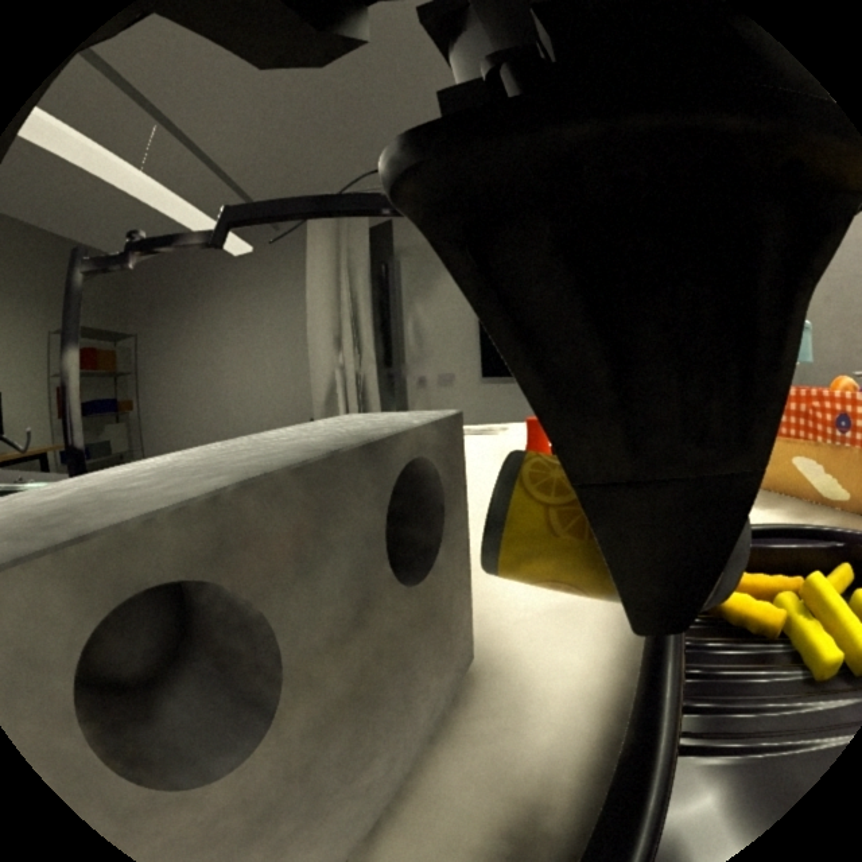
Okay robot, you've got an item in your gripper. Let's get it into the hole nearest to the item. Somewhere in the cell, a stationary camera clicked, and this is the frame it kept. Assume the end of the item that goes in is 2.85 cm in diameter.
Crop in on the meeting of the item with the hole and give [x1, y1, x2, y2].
[230, 330, 610, 710]
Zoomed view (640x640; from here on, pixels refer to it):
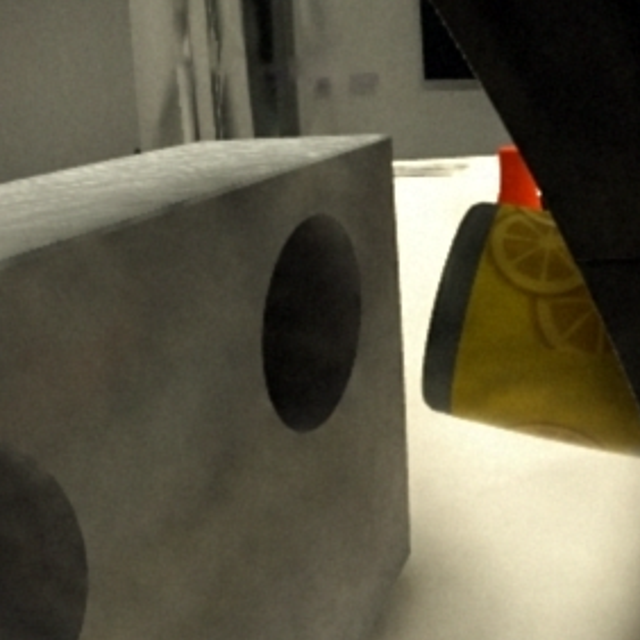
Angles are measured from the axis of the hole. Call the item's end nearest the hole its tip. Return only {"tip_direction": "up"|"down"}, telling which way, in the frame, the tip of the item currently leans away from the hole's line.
{"tip_direction": "up"}
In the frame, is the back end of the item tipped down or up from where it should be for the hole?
down
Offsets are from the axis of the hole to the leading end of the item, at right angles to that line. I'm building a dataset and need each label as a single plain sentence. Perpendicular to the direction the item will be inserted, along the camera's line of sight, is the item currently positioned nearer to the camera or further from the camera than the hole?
It is positioned further from the camera.
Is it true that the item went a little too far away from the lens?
Yes
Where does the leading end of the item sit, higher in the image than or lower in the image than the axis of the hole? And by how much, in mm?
higher, 3.9 mm
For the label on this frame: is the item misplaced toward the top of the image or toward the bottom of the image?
Top
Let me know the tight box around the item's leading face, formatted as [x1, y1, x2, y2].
[418, 199, 482, 408]
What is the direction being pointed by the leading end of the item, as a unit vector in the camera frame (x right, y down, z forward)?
[-0.90, -0.16, 0.40]
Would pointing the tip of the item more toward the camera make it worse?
Yes
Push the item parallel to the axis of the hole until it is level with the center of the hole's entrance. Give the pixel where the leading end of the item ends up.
(337, 297)
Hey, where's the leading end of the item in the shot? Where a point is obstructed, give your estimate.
(454, 305)
